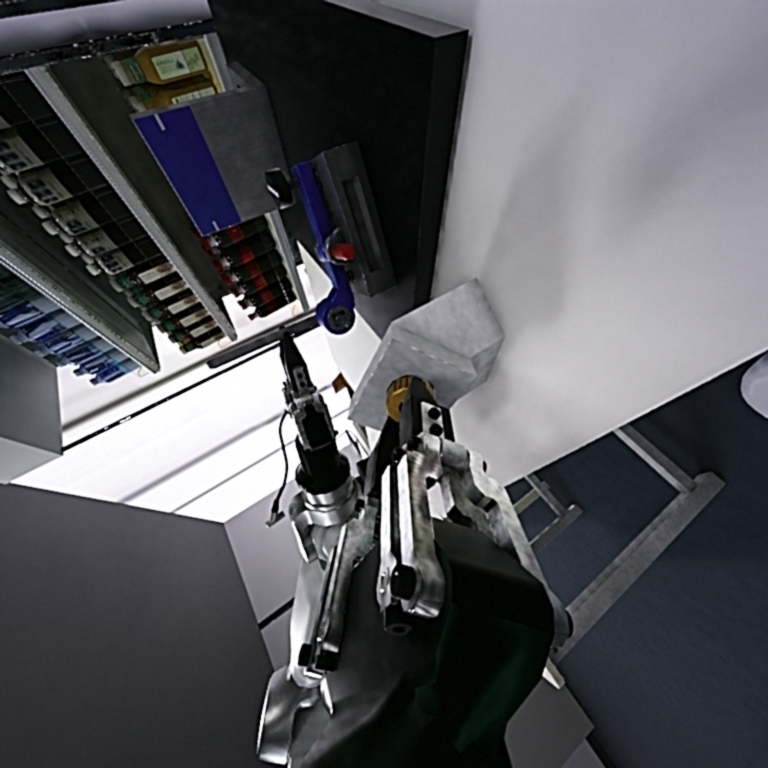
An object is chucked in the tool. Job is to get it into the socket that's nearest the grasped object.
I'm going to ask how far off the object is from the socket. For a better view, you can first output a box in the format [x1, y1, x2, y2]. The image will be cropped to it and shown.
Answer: [330, 320, 480, 470]
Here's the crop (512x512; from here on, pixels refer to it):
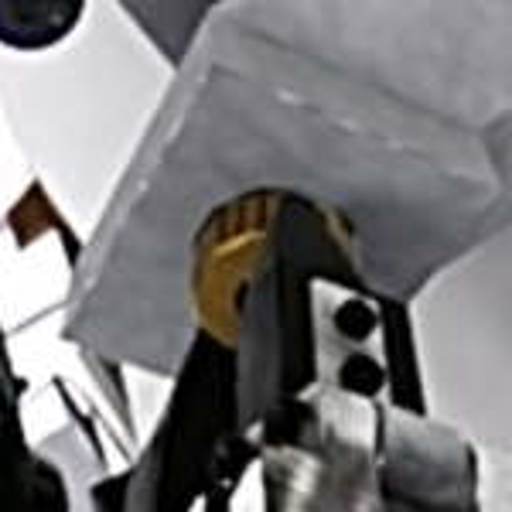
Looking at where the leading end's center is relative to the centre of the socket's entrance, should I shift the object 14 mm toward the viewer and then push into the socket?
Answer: No. That move goes the wrong way. Tilt the object's tail end 3° to the right, pivoting on its leading end. Shift the object 14 mm away from the viewer. Then guide it straight in.
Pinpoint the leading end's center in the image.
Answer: (275, 258)
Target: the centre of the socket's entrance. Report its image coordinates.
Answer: (275, 256)
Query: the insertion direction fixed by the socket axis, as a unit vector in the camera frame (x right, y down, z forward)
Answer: [0.02, -0.59, 0.81]
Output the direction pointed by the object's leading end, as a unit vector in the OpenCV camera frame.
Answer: [0.08, -0.58, 0.81]
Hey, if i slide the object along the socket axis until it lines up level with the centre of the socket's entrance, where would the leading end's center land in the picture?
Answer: (270, 199)
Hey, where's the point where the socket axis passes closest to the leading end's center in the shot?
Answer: (280, 316)
